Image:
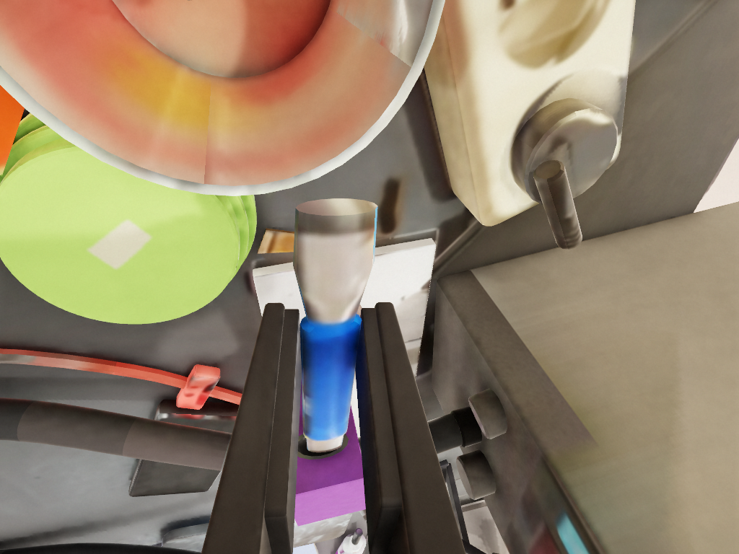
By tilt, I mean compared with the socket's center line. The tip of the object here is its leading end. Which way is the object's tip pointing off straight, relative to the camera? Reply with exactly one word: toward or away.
away
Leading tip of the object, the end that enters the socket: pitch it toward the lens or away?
Toward the lens
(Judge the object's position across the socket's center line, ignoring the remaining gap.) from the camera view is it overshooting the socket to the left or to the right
to the right
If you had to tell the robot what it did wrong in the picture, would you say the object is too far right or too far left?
I'd say it's too far right.
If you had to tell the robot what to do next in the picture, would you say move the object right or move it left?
I'd say move it left.
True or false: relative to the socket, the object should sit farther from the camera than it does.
True
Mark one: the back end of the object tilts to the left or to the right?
right
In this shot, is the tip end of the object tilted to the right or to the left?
It's tilted to the left.
